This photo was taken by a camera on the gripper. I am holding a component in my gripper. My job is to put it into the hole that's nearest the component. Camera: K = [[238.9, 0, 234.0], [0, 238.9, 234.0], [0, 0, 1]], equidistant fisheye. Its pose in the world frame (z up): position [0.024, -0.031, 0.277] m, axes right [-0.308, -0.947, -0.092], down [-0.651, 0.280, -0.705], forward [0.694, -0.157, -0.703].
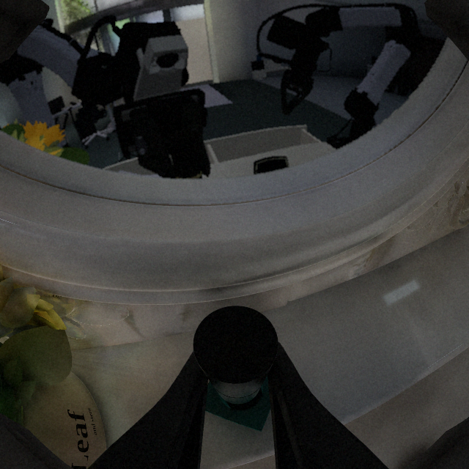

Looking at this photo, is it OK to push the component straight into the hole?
Not yet. Swing the component's tail end 3.9° left, pivoting on its leading end. Move the component 1.2 mm right and 3.2 mm toward the bottom of the picture. Then slide it straight in.

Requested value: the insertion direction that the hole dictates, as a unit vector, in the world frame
[0.00, 0.00, -1.00]

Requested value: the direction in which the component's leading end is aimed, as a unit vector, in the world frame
[0.02, 0.07, -1.00]

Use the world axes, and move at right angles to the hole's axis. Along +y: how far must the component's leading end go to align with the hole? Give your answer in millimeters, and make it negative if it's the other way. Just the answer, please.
-0.1

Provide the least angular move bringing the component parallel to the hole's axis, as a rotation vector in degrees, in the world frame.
[-4, 1, 0]

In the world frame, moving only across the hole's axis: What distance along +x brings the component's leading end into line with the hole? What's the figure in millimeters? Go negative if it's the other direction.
-3.4
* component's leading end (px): [238, 383]
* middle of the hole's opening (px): [240, 389]
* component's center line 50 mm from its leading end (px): [236, 362]
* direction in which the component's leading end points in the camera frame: [0.02, 0.71, 0.70]
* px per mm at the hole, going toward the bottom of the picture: 1.7
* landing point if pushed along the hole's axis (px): [238, 383]
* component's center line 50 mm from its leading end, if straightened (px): [227, 362]
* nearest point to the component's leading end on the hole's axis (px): [240, 388]
